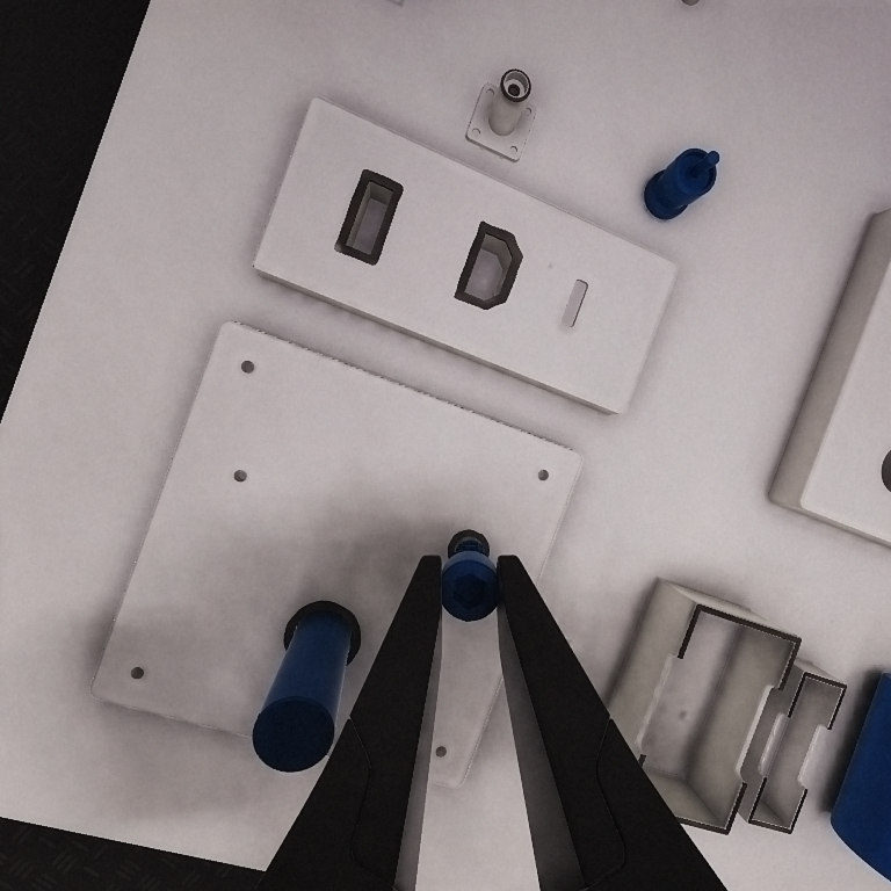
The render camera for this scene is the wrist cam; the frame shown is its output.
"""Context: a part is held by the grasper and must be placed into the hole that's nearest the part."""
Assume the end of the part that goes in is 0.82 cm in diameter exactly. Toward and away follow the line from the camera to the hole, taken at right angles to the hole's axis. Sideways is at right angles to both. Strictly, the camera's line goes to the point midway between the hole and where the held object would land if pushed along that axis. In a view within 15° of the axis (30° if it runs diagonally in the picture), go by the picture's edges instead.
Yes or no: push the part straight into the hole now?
No. Swing the part's back end 8 degrees to the right and 8 degrees further from the camera, pivoting on its leading end. Move the part 3.5 mm further from the camera. Then guide it straight in.

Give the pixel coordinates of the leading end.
[470, 554]

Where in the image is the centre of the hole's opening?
[468, 550]

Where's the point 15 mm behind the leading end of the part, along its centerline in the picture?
[469, 571]

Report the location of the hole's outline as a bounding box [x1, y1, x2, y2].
[454, 536, 483, 565]

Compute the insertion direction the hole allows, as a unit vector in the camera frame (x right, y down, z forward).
[-0.13, -0.06, 0.99]

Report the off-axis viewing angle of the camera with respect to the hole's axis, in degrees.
20 degrees

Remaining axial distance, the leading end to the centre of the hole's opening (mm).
12.9 mm

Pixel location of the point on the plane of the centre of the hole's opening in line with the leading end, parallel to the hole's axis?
[462, 541]

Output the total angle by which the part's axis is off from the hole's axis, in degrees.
11 degrees
